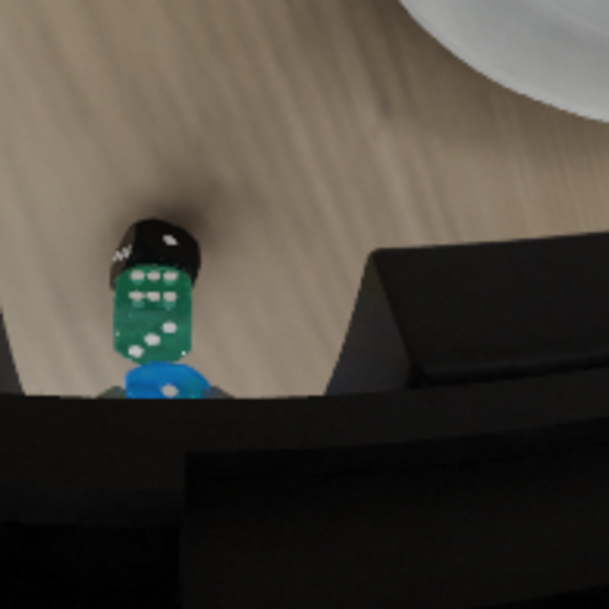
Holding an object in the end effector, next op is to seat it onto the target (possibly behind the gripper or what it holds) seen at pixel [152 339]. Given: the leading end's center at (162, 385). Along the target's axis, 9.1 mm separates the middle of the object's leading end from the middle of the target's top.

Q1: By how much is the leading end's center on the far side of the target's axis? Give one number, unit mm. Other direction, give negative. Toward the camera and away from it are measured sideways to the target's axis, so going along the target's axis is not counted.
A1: +3
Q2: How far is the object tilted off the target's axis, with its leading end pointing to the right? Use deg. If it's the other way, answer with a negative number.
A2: 0
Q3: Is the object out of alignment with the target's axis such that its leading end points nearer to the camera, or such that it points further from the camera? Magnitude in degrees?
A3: 6° nearer
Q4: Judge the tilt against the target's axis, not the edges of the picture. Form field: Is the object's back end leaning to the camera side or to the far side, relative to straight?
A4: The back end leans 6° to the far side.
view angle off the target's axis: 42°
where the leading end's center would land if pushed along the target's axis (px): (163, 350)
